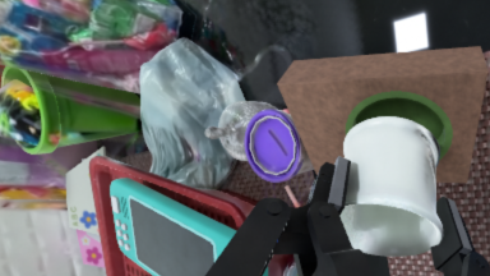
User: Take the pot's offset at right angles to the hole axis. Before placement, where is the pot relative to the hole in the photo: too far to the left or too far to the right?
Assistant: It's too far to the left.
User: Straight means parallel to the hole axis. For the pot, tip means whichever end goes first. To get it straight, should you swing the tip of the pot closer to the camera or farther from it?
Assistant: farther
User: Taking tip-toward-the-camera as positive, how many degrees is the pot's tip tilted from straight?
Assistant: 4 degrees
